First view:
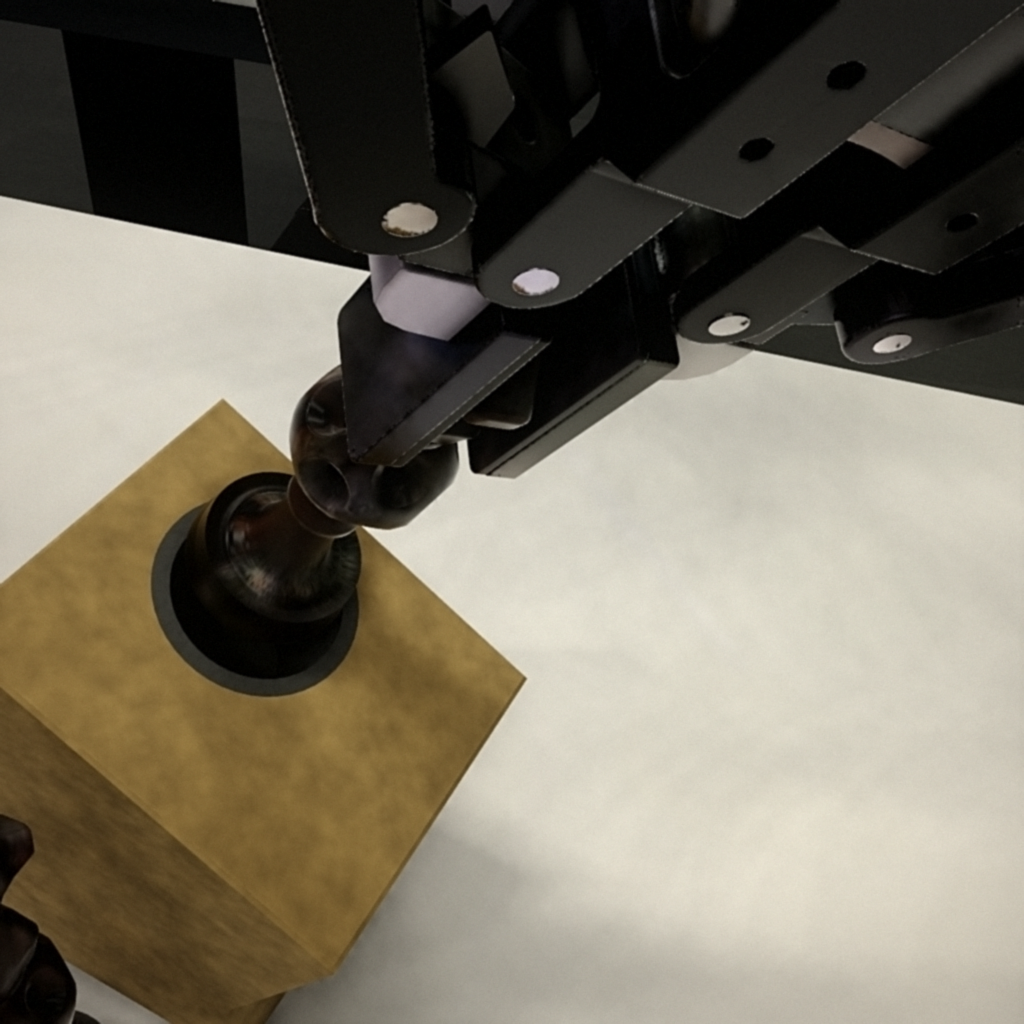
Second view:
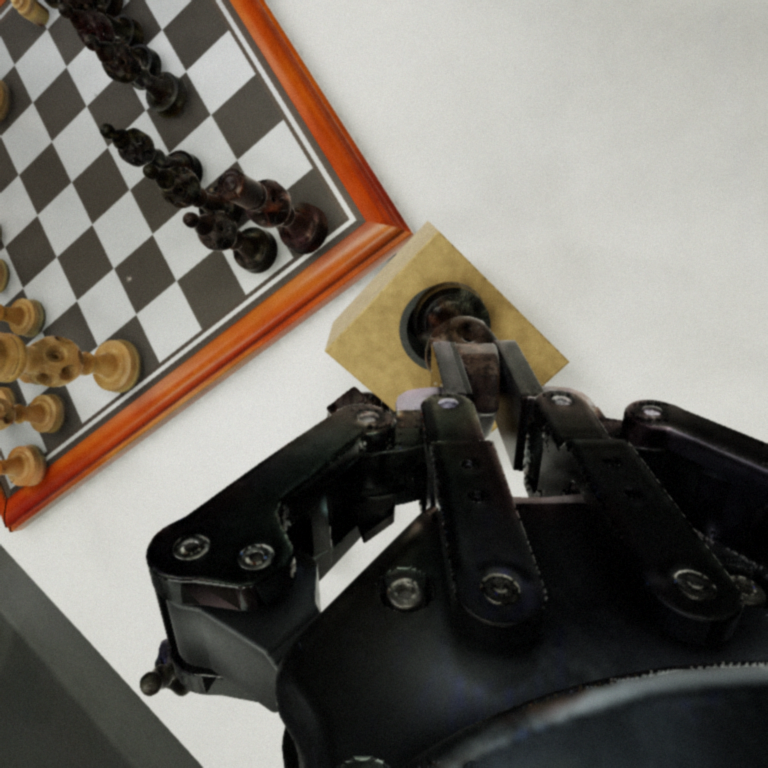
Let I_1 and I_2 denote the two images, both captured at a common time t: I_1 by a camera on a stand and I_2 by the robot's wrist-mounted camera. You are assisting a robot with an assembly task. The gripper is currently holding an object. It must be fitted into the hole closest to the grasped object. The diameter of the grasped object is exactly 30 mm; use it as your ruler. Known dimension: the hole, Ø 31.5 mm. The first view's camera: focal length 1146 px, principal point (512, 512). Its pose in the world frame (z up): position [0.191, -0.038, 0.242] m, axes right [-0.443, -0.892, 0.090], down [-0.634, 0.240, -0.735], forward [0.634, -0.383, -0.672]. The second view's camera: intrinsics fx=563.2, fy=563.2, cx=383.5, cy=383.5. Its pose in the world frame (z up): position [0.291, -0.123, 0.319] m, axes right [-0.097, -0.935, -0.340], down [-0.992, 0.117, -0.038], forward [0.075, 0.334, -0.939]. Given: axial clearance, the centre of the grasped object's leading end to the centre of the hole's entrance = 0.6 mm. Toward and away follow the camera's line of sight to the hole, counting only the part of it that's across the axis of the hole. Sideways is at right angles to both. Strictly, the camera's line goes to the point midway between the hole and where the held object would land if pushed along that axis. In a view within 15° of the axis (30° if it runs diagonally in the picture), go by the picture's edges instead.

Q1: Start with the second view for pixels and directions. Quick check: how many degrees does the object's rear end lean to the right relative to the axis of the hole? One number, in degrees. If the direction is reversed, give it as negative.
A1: 0
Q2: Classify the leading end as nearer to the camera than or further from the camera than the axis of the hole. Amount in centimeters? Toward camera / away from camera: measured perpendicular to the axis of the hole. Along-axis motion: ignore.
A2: nearer, 0.39 cm
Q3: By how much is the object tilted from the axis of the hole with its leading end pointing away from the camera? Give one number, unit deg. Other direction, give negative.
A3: 0
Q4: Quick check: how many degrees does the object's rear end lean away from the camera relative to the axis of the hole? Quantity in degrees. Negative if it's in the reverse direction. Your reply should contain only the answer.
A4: 0
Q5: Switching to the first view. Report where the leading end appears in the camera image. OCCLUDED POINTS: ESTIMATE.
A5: (267, 565)
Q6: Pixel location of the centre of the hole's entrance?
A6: (259, 593)
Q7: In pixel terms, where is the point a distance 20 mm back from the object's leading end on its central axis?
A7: (311, 517)
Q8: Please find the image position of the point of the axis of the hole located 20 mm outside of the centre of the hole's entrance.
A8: (303, 545)
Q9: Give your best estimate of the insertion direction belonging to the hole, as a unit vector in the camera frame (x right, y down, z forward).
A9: [-0.52, 0.44, 0.74]
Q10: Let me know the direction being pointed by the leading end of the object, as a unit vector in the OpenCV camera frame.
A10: [-0.52, 0.43, 0.73]
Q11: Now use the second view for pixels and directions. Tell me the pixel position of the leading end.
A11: (449, 317)
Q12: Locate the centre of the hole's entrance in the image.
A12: (444, 329)
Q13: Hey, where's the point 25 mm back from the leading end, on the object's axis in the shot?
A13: (457, 334)
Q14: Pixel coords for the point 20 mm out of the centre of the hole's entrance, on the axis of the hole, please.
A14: (450, 343)
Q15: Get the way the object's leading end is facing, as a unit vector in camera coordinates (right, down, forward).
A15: [-0.02, -0.35, 0.94]
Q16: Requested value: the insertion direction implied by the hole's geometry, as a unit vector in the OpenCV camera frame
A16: [-0.01, -0.35, 0.94]
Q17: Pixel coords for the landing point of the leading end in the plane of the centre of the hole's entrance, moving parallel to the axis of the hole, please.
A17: (449, 317)
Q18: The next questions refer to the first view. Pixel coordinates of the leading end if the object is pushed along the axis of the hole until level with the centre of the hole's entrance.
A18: (265, 567)
